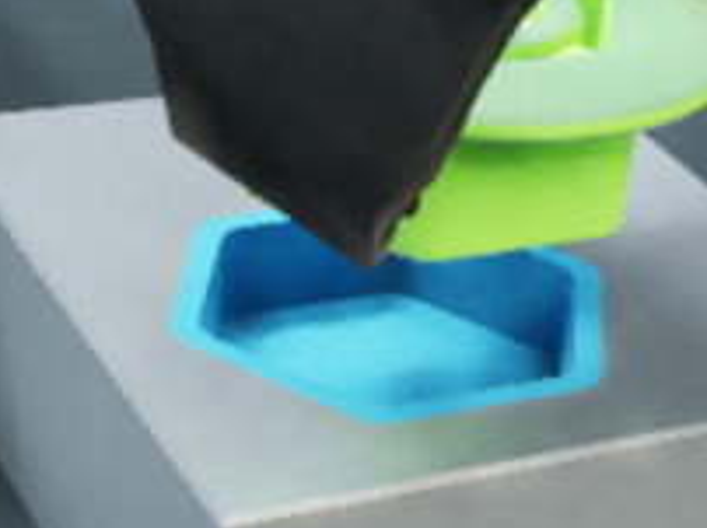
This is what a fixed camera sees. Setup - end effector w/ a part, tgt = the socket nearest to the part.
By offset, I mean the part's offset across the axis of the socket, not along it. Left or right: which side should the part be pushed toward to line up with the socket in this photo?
left
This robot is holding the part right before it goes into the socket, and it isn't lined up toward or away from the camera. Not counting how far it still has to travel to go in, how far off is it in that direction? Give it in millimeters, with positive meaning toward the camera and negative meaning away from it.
+3 mm
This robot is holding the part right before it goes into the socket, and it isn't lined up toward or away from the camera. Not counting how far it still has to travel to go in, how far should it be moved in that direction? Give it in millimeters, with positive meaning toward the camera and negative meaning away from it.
-3 mm
